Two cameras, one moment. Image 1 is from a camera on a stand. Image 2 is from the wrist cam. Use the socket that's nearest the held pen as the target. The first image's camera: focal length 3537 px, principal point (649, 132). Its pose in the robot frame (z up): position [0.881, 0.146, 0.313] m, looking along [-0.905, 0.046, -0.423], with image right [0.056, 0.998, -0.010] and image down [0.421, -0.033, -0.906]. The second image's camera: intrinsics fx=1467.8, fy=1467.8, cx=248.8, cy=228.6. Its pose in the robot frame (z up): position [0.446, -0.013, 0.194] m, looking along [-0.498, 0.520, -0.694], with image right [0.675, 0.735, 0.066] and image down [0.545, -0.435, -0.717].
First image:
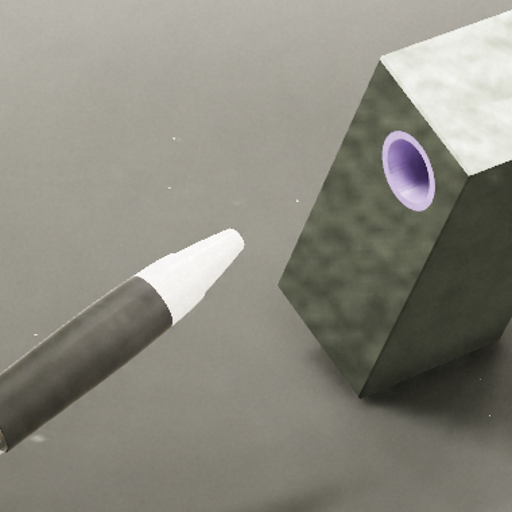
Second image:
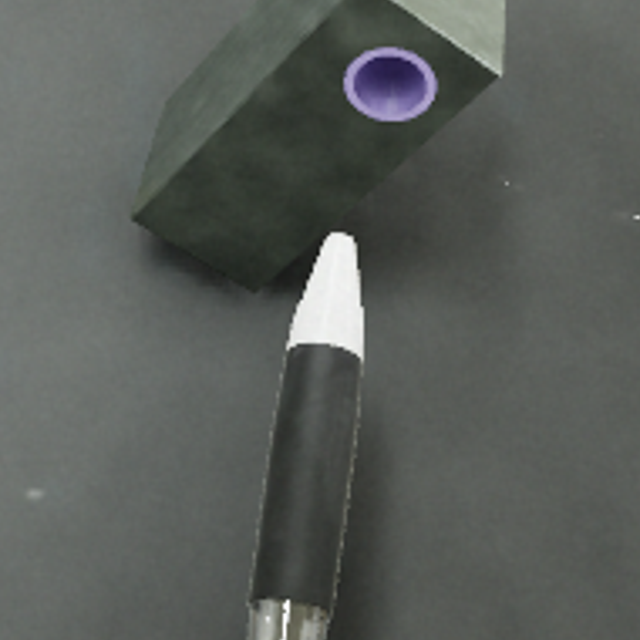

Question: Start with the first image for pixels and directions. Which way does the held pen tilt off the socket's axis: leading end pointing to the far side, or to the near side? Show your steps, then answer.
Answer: If it were straight, the held pen would be seen about 60° from end-on
It's seen about 69° from end-on
Its tail end leans 69 - 60 = 9° to the far side, so its leading end points to the near side
=> Near side
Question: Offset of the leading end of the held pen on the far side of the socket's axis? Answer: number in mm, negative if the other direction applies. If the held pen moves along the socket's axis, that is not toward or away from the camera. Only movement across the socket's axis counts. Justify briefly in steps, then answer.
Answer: The first image: leading end at (237, 237), socket at (408, 171)
The second image: leading end at (340, 239), socket at (390, 85)
Let g be the gap along the axis, d the offset away from the first image's camera, and s the offset downward in the first image
s ≈ 0.2 mm
In the first image it looks 30.5 mm out along the axis: 0.83 g + 0.55 d = 30.5
In the second image it looks -4.2 mm across the axis (right is positive): -0.87 d + 0.49 s = -4.2
Solving: g = 33.5 mm, d = 4.9 mm
=> +4.9
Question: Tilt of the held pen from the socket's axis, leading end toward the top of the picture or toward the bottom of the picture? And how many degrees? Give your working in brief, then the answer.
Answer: Leading end at (237, 237)
30 mm back along its center line: (98, 341)
If it were straight, that would be at (86, 295)
The difference has a component of 48.4 px toward the bottom of the picture
At about 6.18 px/mm, that's 48.4 / 6.18 = 7.8 mm
Its tail end leans asin(7.8 / 30) = 15° that way, so its leading end points toward the top of the picture
=> Up, 15°
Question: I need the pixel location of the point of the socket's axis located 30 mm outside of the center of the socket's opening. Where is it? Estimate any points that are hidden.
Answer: (266, 224)
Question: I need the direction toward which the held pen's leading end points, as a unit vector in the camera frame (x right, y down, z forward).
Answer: [0.70, -0.55, 0.46]
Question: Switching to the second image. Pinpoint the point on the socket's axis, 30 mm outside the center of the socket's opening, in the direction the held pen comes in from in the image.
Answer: (373, 214)
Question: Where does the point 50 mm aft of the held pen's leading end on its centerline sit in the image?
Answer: (293, 585)
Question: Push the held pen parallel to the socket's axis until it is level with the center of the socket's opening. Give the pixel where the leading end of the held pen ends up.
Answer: (361, 95)
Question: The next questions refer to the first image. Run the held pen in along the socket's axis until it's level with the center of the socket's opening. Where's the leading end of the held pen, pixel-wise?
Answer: (393, 178)
